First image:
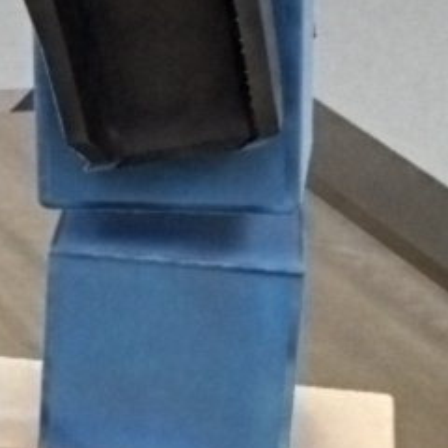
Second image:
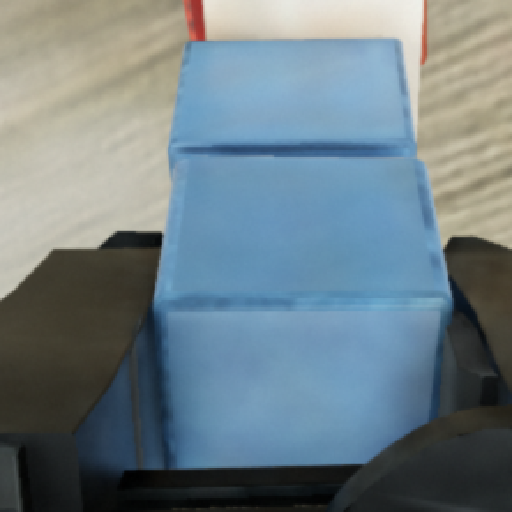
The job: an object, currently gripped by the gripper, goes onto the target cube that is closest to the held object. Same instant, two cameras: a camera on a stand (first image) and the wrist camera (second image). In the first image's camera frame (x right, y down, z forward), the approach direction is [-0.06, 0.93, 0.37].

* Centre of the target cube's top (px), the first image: [183, 219]
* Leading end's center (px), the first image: [179, 179]
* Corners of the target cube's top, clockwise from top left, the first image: [71, 172], [309, 192], [306, 271], [44, 248]
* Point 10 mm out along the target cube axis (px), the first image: [188, 139]
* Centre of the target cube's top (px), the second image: [296, 245]
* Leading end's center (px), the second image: [300, 263]
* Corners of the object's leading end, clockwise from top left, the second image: [173, 149], [428, 154], [410, 362], [186, 362]
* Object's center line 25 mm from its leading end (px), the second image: [302, 394]
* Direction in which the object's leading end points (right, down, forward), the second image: [-0.08, -0.59, 0.80]
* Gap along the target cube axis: 5 mm
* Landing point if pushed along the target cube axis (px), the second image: [300, 240]
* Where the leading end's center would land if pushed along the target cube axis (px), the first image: [176, 217]
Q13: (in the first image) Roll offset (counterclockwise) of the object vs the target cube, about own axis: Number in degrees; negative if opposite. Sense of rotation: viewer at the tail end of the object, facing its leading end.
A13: -3
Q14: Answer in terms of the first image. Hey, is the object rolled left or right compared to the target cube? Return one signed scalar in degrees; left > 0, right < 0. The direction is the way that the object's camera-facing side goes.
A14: 3
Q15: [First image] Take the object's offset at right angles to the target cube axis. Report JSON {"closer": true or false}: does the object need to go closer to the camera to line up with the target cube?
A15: {"closer": true}
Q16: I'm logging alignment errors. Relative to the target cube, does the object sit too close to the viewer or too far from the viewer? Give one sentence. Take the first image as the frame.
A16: It sits too far from the viewer.
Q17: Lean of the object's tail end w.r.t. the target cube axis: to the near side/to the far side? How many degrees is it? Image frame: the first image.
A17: Far side, 1°
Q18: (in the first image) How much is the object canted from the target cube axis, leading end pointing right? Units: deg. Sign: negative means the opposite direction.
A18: 4
